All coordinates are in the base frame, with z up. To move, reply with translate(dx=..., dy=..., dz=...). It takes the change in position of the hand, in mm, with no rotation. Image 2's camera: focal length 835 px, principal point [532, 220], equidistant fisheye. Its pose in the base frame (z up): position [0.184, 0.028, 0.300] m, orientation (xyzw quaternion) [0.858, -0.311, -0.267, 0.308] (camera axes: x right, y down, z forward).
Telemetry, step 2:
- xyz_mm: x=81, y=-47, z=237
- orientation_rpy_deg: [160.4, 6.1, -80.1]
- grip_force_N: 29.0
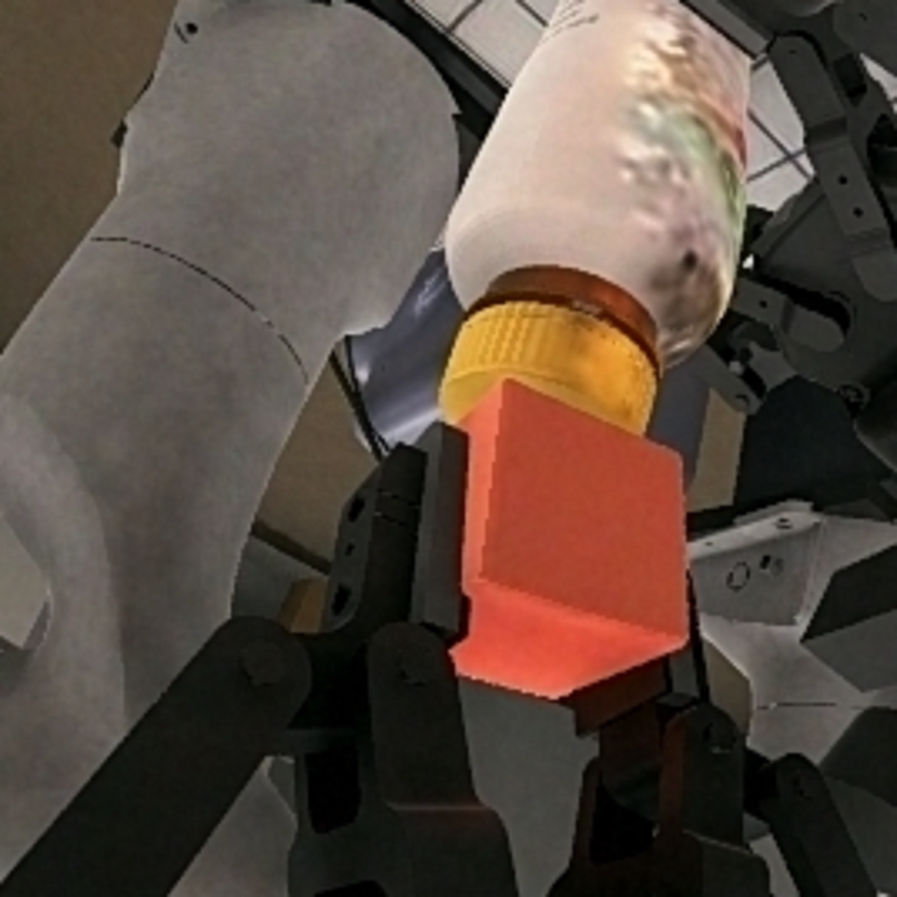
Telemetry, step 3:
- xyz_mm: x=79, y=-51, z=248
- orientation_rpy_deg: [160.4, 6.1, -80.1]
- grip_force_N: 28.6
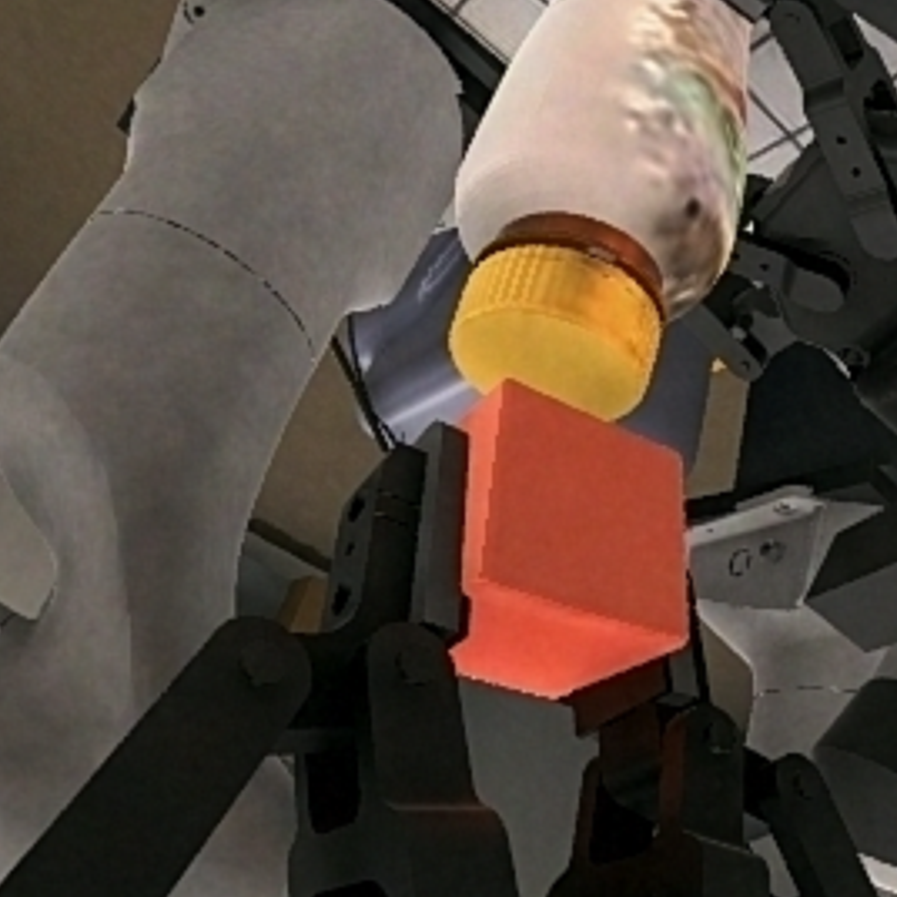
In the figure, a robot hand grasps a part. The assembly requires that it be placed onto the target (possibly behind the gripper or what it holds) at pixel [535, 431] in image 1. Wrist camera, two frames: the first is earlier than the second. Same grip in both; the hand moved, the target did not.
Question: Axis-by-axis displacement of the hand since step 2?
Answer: x=-2, y=-4, z=11
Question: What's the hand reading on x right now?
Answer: 79
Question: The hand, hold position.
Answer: translate(dx=0, dy=0, dz=0)
